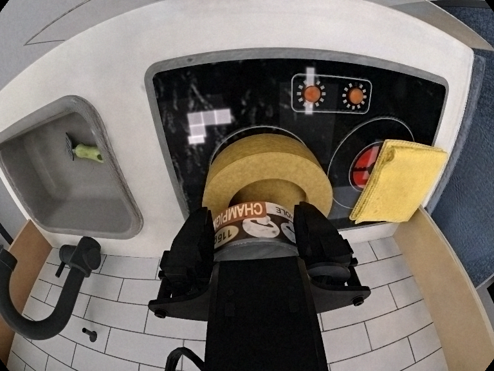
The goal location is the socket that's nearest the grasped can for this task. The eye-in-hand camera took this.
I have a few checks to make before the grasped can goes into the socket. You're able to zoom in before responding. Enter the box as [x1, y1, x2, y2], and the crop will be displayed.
[140, 100, 350, 310]
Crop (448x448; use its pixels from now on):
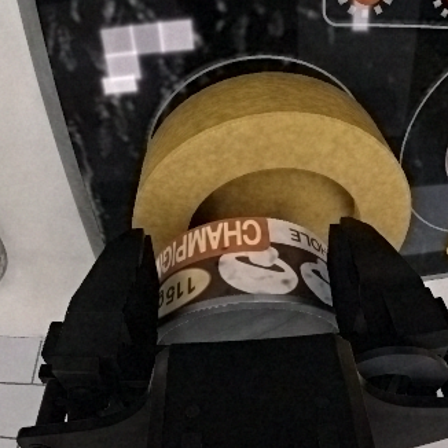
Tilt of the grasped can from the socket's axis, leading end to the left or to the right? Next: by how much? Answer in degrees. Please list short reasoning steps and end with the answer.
Leading end at (243, 275)
20 mm back along its center line: (247, 324)
If it were straight, that would be at (247, 321)
The difference has a component of 0.7 px to the left
At about 3.05 px/mm, that's 0.7 / 3.05 = 0.2 mm
Its rear end leans asin(0.2 / 20) = 1° that way, so its leading end points to the right
Answer: right, 1 deg
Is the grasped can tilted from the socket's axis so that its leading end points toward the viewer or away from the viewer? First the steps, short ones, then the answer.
If it were straight, the grasped can would be seen about 49° from end-on
It's seen about 56° from end-on
Its rear end leans 56 - 49 = 7° away from the viewer, so its leading end points toward the viewer
Answer: toward
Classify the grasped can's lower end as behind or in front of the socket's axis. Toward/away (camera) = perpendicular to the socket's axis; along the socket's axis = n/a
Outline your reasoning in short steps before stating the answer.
Leading end at (243, 275), socket at (275, 240)
Gap along the axis ≈ 11.5 mm
Pushed straight in, it lands at (241, 252)
Its miss has a component of 7.9 px away from the viewer
Scale that way ≈ 1.88 px/mm
Offset = 7.9 / 1.88 = 4.2 mm
Answer: behind
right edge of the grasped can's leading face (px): (331, 264)
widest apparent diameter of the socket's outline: 175 px
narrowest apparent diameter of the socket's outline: 126 px
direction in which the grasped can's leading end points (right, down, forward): [-0.04, -0.69, 0.72]
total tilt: 7 deg
